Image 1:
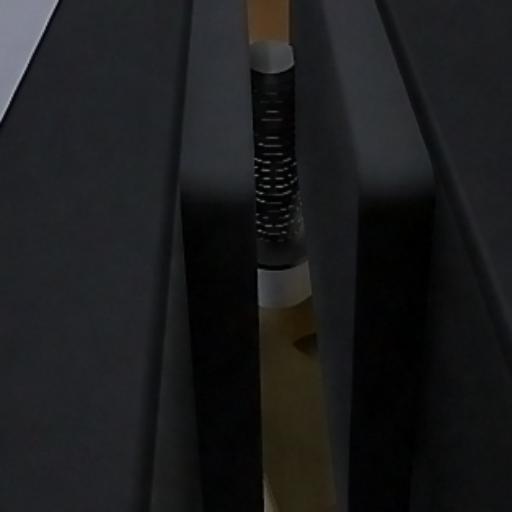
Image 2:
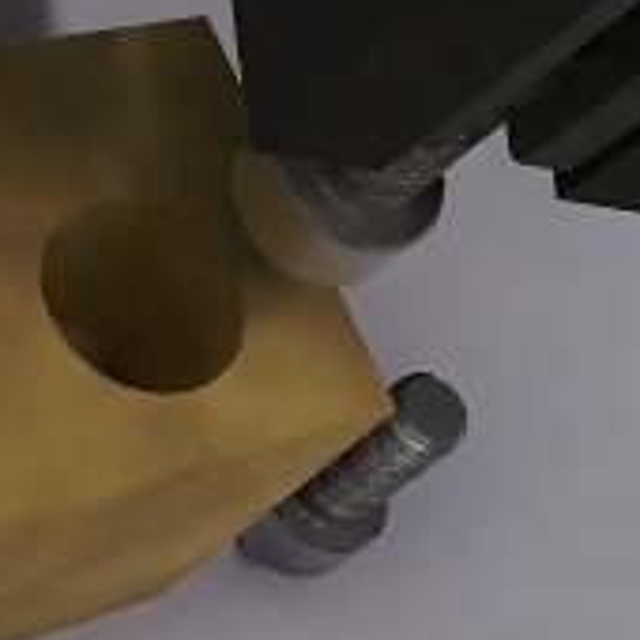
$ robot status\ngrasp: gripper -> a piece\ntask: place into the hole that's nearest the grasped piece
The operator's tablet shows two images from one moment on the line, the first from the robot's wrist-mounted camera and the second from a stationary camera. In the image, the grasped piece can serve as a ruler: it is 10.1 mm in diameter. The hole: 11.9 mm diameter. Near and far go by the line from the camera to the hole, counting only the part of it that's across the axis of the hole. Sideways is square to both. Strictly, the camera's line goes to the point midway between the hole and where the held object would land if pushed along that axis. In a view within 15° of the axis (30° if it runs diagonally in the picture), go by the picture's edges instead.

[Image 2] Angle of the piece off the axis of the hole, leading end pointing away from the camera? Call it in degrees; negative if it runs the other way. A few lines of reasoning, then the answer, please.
Leading end at (312, 205)
10 mm back along its center line: (400, 131)
If it were straight, that would be at (401, 120)
The difference has a component of 8.9 px closer to the camera
At about 14.15 px/mm, that's 8.9 / 14.15 = 0.6 mm
Its rear end leans asin(0.6 / 10) = 3° that way, so its leading end points farther from the camera
So: 3

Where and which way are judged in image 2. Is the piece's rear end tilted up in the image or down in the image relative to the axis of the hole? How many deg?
2 degrees down

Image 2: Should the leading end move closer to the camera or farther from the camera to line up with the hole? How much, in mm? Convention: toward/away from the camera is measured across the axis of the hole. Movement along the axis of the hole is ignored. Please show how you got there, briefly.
Image 2: leading end at (312, 205), hole at (145, 295)
Image 1: leading end at (273, 265), hole at (327, 302)
Let g be the gap along the axis, d the offset away from image 2's camera, and s the offset downward in image 2
s ≈ 2.8 mm
In image 2 it looks 9.9 mm out along the axis: 0.58 g + 0.81 d - 0.01 s = 9.9
In image 1 it looks 2.7 mm out along the axis: 0.53 g - 0.68 d + 0.5 s = 2.7
Solving: g = 9.5 mm, d = 5.5 mm
So: 5.5 mm closer
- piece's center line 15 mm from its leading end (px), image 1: (271, 151)
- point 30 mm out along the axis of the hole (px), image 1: (329, 97)
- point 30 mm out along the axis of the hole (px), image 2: (408, 31)
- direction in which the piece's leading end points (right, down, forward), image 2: [-0.63, 0.27, 0.73]
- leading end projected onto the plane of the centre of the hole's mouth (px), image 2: (236, 277)
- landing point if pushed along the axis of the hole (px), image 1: (275, 322)

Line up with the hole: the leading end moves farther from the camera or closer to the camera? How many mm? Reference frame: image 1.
2.4 mm farther

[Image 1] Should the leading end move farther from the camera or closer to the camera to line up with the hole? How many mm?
2.4 mm farther

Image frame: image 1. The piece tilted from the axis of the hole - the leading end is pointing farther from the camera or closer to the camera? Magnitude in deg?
4 degrees closer

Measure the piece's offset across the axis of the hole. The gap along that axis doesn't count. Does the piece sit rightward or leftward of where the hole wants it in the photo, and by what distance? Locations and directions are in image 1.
Leftward, 5.6 mm

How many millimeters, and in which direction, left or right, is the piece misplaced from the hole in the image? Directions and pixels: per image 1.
5.6 mm, left
